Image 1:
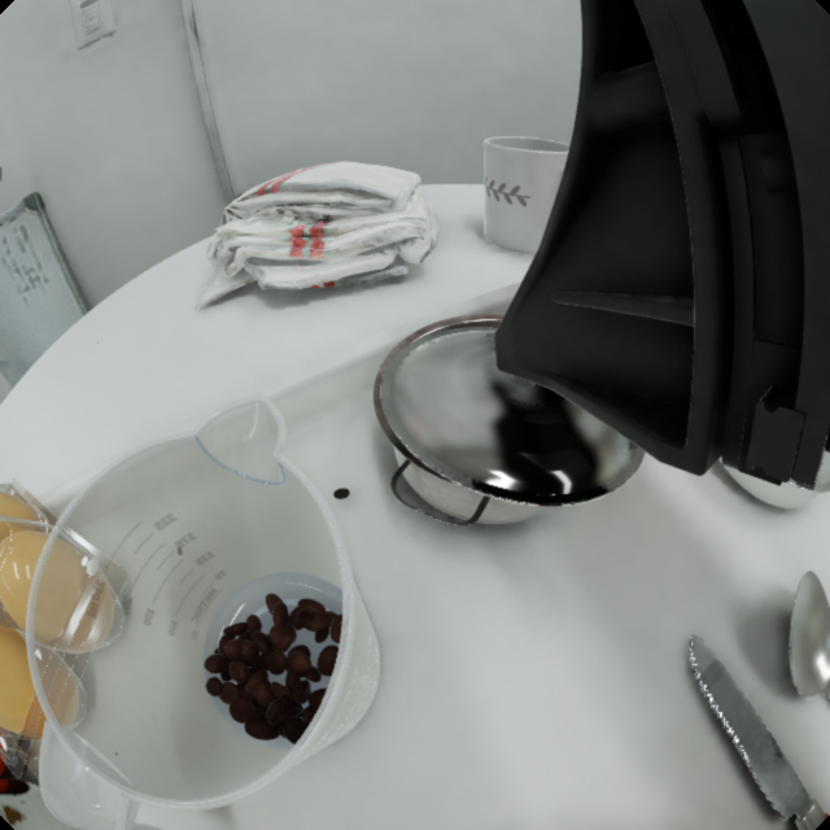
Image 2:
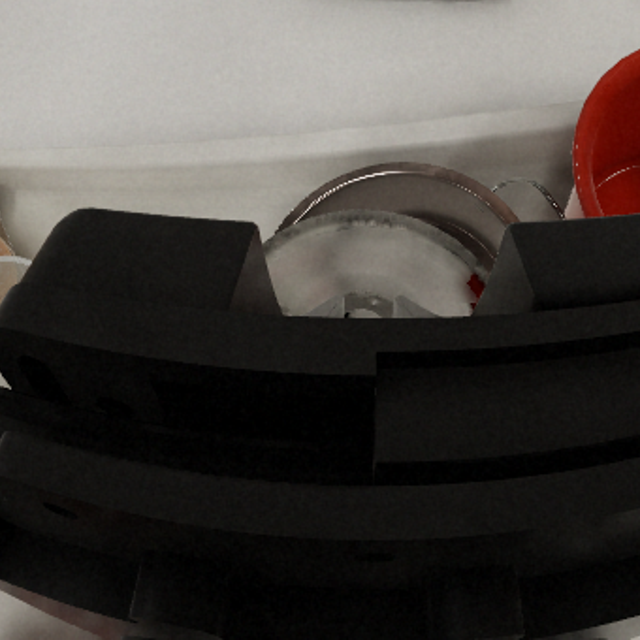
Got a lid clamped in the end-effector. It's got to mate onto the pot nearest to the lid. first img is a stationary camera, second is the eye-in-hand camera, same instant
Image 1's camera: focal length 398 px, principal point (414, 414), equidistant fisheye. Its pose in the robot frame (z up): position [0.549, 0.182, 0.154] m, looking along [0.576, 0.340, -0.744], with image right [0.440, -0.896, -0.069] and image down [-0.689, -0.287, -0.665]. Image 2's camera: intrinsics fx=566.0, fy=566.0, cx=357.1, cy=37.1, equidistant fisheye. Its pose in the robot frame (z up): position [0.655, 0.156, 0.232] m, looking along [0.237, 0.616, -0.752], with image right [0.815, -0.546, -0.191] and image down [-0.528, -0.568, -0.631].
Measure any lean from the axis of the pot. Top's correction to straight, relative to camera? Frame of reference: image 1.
10° toward the camera.
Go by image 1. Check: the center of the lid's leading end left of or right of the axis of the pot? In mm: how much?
right, 8.7 mm
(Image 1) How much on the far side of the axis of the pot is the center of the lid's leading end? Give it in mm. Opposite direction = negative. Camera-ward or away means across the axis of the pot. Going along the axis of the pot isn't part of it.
-20.3
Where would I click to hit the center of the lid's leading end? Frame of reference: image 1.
(519, 395)
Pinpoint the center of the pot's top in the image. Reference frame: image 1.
(497, 383)
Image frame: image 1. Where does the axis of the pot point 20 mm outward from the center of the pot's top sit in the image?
(500, 344)
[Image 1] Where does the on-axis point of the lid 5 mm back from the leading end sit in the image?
(522, 383)
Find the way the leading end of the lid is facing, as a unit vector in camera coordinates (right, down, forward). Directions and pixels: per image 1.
[-0.06, 0.76, 0.65]
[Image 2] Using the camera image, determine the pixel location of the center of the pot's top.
(393, 291)
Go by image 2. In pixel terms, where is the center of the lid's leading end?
(361, 344)
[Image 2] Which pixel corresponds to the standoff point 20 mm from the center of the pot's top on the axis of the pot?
(384, 275)
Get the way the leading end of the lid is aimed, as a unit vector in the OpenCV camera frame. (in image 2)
[0.01, 0.68, 0.73]
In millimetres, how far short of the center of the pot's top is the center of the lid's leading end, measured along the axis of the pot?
15.2 mm
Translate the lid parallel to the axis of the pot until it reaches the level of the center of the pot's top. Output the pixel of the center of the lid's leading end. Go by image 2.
(369, 351)
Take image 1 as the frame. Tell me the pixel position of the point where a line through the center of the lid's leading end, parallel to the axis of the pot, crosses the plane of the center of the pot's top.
(514, 424)
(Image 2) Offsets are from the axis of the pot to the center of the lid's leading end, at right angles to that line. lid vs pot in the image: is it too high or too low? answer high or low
low
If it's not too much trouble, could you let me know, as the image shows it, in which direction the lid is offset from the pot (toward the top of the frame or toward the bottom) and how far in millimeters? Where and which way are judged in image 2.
Toward the bottom of the frame, 20.5 mm
